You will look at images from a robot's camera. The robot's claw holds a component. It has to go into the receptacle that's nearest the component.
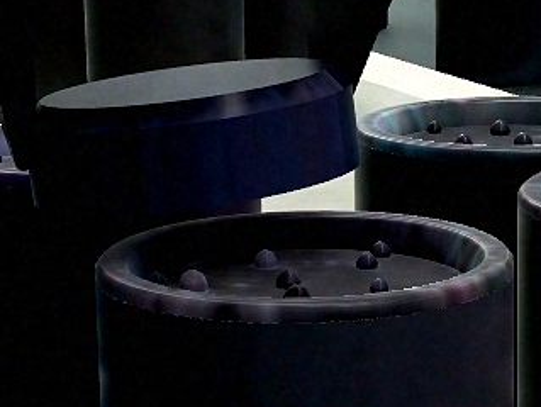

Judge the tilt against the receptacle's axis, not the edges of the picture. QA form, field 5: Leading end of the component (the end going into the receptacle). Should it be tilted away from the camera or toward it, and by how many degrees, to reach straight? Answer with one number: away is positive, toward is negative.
2°
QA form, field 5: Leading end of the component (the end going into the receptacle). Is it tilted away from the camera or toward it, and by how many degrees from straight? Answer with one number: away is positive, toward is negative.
-2°
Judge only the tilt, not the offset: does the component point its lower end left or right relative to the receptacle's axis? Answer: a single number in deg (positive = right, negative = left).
6
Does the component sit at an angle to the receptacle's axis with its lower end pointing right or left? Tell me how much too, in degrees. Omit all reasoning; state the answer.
6° right
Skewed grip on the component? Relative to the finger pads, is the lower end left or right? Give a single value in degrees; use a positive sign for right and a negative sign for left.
0
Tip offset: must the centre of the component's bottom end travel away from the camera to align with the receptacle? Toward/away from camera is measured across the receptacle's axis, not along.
No
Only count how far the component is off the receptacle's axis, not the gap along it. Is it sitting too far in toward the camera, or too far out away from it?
Too far out away from it
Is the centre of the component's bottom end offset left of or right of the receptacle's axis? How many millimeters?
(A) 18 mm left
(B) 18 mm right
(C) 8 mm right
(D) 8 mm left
A
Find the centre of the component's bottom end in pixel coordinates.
(198, 180)
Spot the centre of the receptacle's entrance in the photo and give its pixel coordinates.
(305, 252)
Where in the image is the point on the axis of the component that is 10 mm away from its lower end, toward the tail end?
(191, 125)
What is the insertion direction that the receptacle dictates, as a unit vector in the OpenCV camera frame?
[0.01, 0.98, 0.22]
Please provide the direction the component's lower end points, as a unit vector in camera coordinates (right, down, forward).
[0.12, 0.97, 0.19]
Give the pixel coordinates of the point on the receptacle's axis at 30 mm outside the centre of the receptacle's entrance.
(301, 80)
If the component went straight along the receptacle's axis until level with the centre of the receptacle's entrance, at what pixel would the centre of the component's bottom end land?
(200, 235)
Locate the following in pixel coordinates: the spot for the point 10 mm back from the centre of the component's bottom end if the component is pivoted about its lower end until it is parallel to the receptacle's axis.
(196, 125)
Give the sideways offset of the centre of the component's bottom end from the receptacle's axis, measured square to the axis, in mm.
24
